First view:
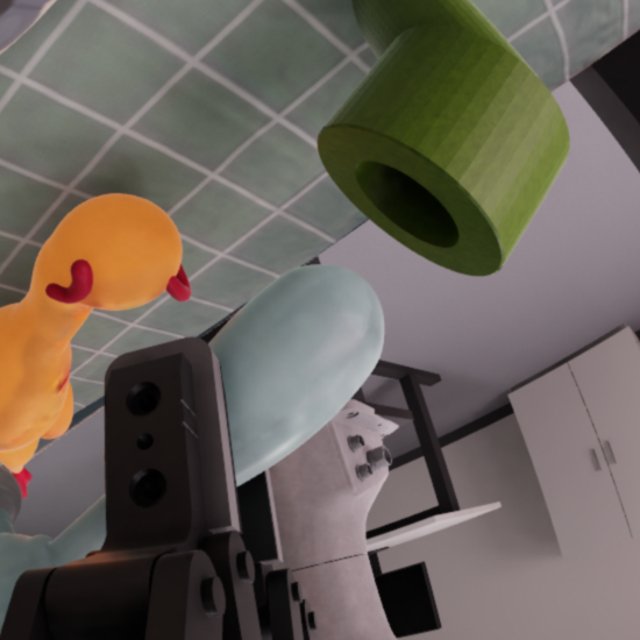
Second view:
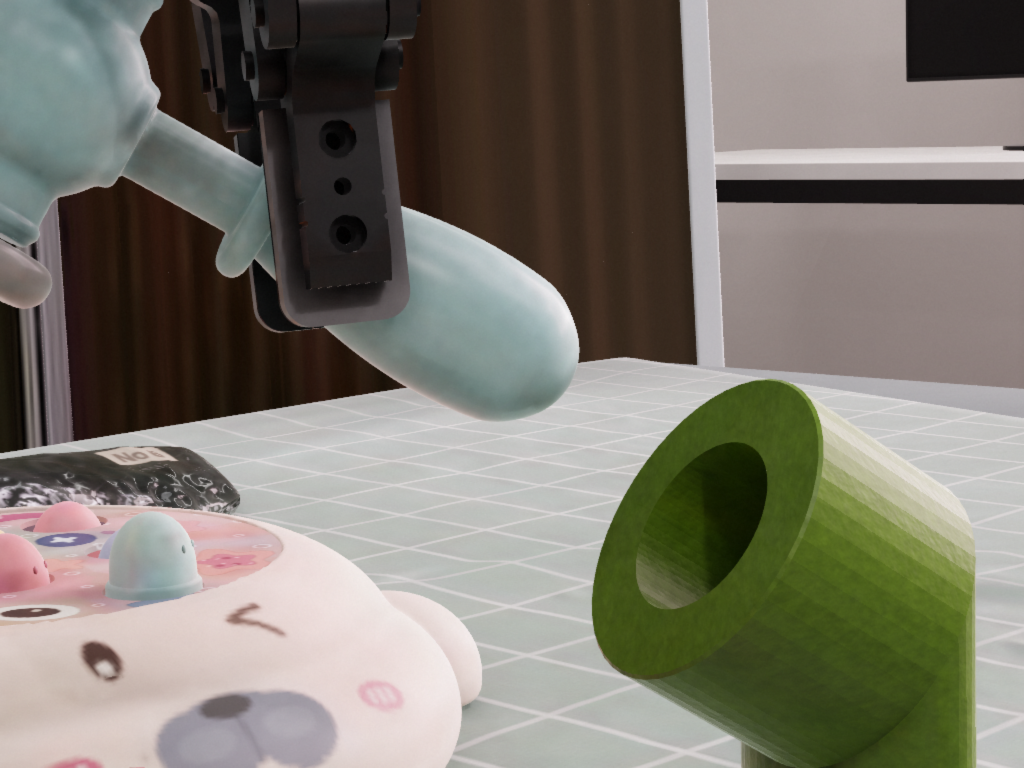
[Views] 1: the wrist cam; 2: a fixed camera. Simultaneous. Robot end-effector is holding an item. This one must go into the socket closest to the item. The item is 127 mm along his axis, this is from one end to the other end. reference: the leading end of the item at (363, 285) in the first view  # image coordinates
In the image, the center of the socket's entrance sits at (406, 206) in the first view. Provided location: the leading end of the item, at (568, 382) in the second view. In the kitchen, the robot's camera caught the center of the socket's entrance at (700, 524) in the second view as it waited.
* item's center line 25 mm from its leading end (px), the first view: (288, 361)
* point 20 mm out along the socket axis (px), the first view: (364, 262)
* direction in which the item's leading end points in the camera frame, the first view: [0.72, -0.66, 0.19]
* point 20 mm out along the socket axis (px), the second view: (618, 473)
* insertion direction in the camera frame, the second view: [0.77, 0.48, 0.42]
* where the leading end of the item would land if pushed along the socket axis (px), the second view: (685, 456)
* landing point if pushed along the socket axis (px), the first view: (433, 189)
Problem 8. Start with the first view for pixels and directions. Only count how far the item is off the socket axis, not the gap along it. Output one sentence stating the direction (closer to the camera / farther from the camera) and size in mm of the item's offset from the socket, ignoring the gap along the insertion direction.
The item is 19.9 mm closer to the camera.
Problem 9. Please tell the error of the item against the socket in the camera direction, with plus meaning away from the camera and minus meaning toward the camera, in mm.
-19.9 mm
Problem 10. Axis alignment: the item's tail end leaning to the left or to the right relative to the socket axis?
left
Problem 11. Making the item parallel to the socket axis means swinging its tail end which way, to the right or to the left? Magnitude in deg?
6.9 degrees right
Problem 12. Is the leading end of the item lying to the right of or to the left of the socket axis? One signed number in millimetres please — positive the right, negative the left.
+3.2
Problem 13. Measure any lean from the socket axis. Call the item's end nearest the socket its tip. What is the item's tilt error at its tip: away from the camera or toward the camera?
The tip is off by 10.6° away from the camera.
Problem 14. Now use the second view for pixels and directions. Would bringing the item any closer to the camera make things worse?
No
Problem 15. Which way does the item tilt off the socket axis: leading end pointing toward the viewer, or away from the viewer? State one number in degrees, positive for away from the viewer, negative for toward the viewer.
-12.2
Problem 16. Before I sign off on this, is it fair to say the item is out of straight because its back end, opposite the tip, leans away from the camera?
Yes
